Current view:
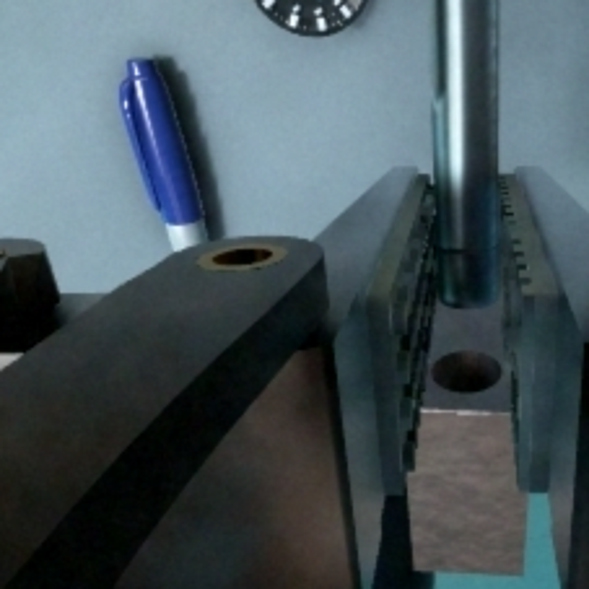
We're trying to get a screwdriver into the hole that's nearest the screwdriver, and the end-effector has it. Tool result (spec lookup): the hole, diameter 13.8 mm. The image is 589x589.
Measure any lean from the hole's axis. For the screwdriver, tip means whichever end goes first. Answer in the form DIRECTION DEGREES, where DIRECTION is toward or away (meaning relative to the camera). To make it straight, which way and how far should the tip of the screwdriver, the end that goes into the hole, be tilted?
away 9
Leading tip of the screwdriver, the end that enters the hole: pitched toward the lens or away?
Toward the lens
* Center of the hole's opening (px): [466, 371]
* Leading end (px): [468, 298]
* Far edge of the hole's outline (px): [466, 350]
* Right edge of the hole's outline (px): [502, 370]
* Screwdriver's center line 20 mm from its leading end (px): [466, 187]
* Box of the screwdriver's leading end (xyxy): [438, 288, 498, 310]
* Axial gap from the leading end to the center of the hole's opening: 16 mm
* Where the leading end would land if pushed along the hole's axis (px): [468, 370]
